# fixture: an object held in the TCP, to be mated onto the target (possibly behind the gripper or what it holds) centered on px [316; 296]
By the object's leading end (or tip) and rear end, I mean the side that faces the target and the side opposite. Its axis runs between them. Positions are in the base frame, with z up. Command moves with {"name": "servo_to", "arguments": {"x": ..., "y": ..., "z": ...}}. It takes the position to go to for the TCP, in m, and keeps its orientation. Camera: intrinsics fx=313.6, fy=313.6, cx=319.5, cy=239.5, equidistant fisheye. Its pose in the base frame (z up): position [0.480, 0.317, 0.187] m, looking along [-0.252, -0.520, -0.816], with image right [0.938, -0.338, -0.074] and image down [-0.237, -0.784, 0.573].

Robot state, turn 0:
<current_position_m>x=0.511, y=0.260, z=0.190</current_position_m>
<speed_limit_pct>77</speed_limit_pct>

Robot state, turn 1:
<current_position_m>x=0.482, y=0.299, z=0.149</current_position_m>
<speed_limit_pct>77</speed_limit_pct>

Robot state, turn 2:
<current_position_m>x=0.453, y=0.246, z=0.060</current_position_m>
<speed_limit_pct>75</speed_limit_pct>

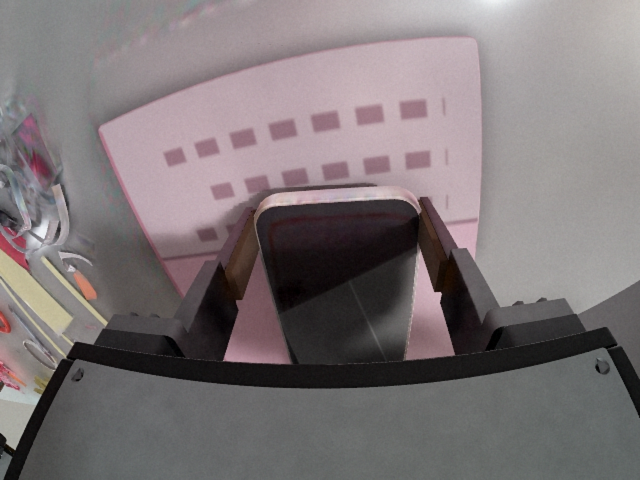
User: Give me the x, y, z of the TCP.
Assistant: x=0.453, y=0.246, z=0.060
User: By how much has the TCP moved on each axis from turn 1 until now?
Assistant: x=-0.029, y=-0.053, z=-0.089
